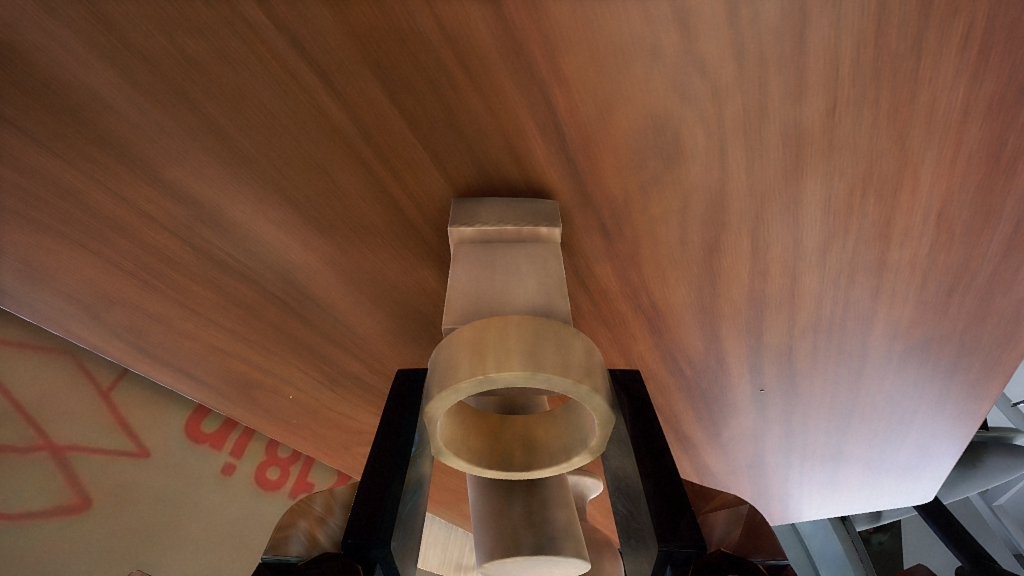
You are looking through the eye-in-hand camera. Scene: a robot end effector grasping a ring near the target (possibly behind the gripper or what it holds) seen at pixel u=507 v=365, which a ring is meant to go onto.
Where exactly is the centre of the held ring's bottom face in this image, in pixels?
[516, 374]
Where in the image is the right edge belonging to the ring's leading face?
[603, 373]
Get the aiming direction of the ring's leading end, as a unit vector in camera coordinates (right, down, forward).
[-0.01, -0.66, 0.76]
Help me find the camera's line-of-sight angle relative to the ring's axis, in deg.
53°
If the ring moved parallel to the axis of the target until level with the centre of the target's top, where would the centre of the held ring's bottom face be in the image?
[515, 365]
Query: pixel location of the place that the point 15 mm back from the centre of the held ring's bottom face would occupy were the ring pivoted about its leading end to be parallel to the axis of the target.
[517, 437]
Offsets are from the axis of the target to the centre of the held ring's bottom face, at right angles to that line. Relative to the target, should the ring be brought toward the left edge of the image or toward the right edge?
It should be brought toward the left edge.
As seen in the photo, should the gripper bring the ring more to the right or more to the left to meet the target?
It should bring it more to the left.
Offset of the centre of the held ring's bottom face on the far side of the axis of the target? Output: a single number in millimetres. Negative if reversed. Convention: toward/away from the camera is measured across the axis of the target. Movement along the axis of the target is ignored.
0
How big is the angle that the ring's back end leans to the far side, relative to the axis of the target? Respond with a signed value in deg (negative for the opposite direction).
-4
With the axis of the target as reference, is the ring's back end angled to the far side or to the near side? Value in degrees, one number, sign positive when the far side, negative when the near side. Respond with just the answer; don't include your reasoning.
-4
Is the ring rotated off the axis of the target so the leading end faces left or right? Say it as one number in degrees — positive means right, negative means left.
0
